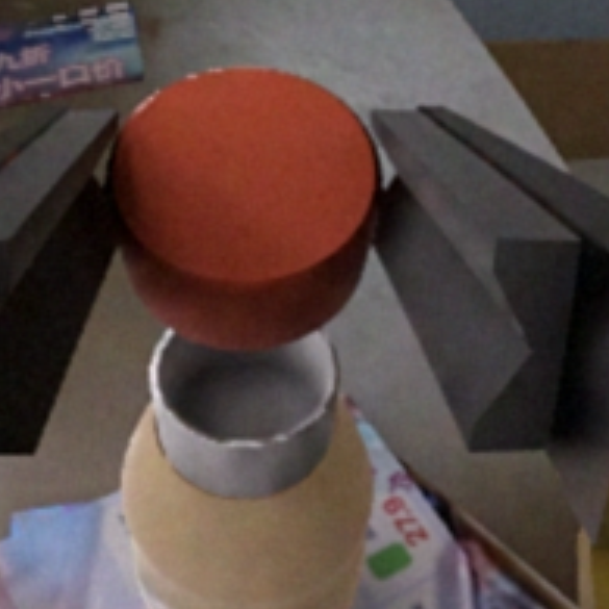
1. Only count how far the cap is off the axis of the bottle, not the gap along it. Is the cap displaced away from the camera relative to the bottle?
Yes

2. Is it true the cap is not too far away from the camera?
No

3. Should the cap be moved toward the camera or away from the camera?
toward the camera

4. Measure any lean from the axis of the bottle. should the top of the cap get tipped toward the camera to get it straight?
no
